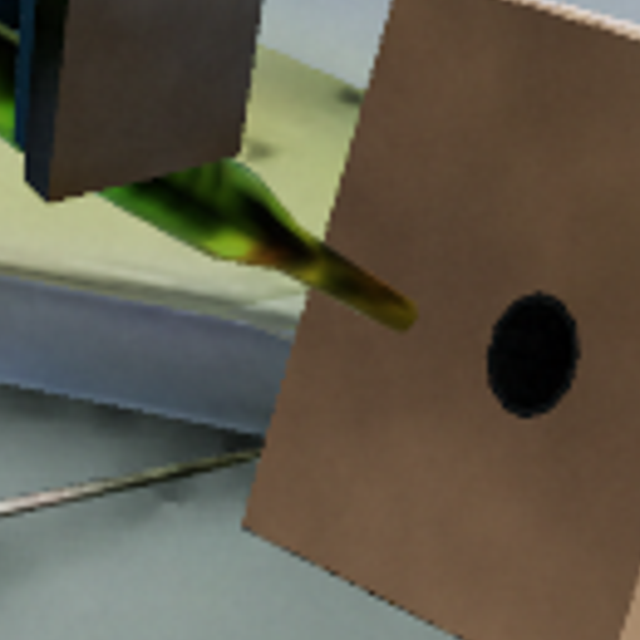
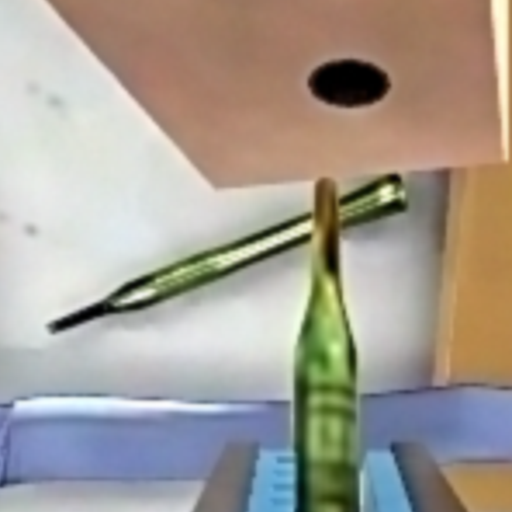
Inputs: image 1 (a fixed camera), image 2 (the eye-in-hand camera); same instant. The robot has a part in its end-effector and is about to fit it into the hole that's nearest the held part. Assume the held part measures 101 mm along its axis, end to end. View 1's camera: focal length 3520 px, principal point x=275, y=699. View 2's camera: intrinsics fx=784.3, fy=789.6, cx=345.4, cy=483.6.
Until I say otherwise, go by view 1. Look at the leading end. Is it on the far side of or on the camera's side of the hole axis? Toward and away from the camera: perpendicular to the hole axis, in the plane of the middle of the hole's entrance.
Far side

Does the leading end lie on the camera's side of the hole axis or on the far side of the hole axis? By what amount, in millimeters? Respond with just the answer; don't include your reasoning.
Far side, 2.4 mm

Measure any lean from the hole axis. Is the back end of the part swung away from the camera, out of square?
No

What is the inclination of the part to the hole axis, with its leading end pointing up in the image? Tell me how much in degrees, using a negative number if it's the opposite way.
-12.9
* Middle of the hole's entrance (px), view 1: x=532, y=355
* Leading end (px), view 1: x=402, y=315
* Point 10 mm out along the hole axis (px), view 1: x=453, y=341
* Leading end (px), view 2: x=326, y=185
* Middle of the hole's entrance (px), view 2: x=349, y=84
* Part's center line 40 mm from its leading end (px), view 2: x=324, y=471
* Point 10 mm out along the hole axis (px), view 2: x=347, y=156
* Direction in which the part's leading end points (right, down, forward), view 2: [0.00, -0.95, 0.33]
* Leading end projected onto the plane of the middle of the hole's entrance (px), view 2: x=328, y=82
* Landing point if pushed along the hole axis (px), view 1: x=515, y=336
